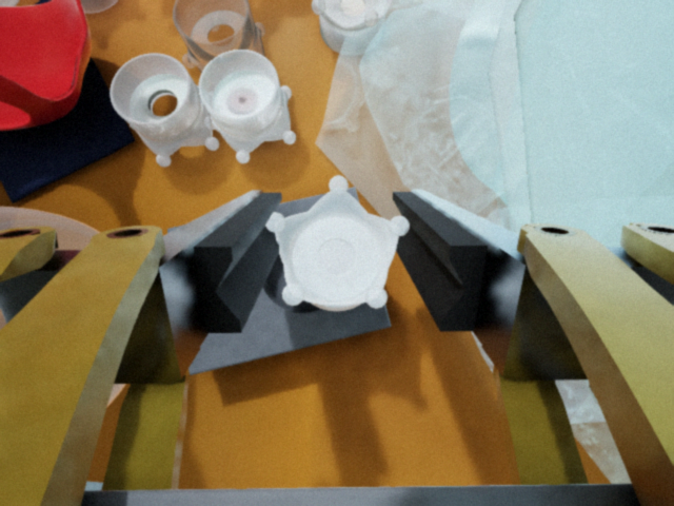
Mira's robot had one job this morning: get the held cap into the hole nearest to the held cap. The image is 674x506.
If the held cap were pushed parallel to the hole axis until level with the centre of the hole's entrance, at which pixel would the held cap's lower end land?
[336, 269]

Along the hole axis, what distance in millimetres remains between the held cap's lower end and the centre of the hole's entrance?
Can't tell exactly when looking along the axis: probably 0 to 9 mm. A side view would help.

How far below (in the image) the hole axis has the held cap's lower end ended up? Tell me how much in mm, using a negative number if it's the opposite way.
0

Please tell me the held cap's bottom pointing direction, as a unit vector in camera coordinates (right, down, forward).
[0.00, 0.35, 0.94]

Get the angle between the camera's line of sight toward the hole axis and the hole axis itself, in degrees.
9.4°

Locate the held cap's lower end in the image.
[336, 267]

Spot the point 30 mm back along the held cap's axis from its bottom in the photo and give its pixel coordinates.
[336, 241]

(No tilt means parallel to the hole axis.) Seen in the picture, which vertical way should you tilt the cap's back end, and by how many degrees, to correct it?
Down, 10.5°

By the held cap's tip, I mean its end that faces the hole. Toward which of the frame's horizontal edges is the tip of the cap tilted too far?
Toward the bottom edge

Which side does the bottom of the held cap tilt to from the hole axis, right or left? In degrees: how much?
Left, 0.1°

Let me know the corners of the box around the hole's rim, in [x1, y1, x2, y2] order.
[259, 227, 345, 313]

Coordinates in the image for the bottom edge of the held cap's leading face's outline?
[336, 311]

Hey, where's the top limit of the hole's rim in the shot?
[303, 227]
